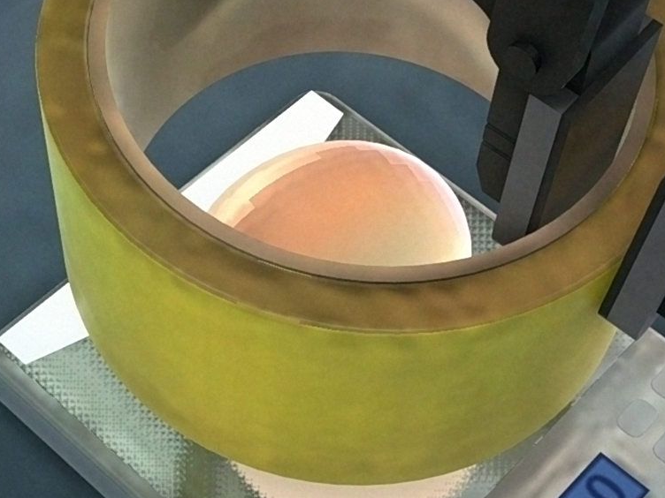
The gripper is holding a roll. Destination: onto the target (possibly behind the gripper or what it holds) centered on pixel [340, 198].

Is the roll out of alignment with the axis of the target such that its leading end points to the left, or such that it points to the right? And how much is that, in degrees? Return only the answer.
0 degrees

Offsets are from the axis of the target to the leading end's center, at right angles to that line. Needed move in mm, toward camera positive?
-6.1 mm

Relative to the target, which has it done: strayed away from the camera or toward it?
toward

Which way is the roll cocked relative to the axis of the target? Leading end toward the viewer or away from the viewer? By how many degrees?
1 degree away

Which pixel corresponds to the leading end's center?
(347, 224)

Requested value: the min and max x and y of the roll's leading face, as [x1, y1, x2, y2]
[65, 11, 627, 487]

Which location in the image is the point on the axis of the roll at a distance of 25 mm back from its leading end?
(359, 143)

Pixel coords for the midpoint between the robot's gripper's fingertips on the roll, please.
(610, 225)

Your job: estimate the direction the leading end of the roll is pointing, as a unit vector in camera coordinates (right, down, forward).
[-0.05, 0.55, 0.83]

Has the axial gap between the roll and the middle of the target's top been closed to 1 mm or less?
Yes

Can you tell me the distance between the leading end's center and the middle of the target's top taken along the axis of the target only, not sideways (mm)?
1.0

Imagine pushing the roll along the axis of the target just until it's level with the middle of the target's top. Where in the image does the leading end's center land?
(347, 227)

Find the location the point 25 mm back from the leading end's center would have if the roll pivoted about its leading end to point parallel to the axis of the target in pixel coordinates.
(359, 141)

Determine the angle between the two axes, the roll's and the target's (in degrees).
1
